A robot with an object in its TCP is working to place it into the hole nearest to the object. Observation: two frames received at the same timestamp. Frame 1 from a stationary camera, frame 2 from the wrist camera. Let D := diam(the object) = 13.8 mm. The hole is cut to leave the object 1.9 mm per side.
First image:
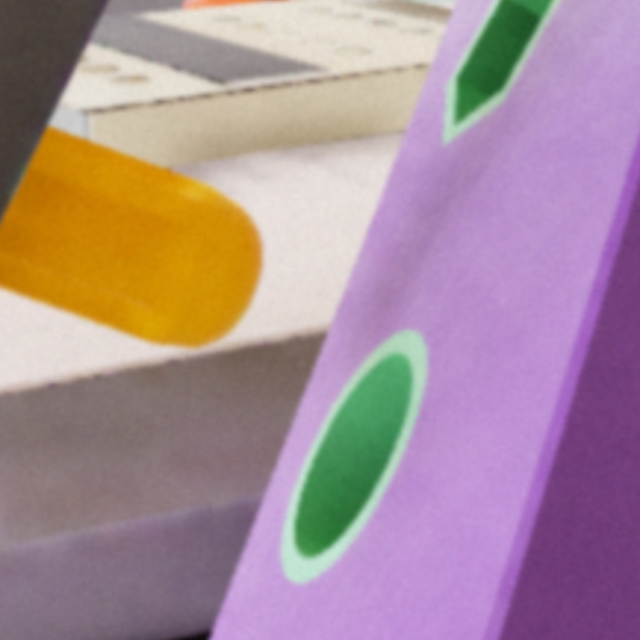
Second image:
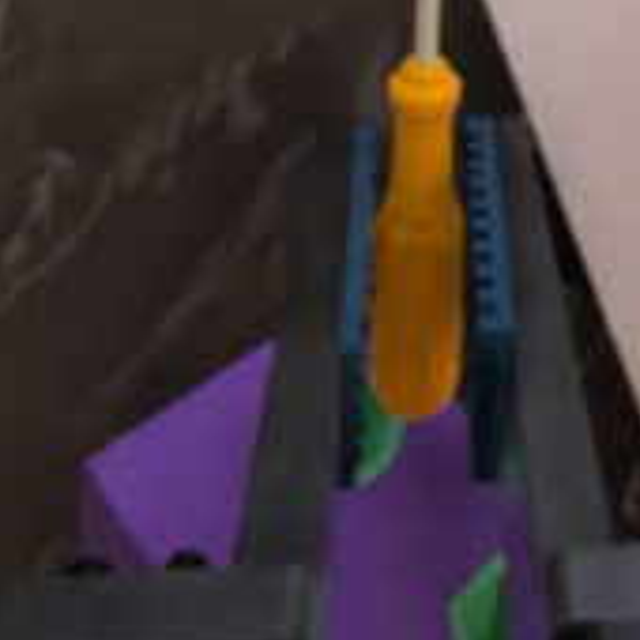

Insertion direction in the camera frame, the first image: [0.87, 0.46, 0.18]
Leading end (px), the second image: (414, 399)
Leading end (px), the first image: (247, 288)
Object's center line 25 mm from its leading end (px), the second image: (418, 265)
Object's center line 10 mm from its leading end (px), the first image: (135, 247)
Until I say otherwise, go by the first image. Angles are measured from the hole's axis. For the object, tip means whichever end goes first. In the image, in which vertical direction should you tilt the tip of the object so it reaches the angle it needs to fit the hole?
Down
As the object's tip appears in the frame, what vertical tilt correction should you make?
Tip tilted down
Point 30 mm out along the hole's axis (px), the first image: (9, 278)
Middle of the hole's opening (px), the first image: (351, 453)
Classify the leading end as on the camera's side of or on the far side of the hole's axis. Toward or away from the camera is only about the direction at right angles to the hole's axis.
Far side
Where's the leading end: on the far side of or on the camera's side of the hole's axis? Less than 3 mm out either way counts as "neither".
Far side
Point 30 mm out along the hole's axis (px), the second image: (352, 286)
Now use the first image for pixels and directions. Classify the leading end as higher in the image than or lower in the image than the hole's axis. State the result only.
Higher
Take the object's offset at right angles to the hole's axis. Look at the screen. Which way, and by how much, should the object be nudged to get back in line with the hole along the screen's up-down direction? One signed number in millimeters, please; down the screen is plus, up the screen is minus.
+7.9 mm
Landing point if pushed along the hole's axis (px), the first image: (366, 351)
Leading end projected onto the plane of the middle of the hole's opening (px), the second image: (406, 450)
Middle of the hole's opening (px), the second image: (337, 424)
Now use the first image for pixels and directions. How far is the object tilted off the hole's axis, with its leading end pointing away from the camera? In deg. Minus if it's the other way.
2.1
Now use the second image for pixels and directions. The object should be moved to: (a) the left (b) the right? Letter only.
a
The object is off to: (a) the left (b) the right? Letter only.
b
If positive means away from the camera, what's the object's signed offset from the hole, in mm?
-3.3 mm
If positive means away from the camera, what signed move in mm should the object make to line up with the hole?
+3.3 mm
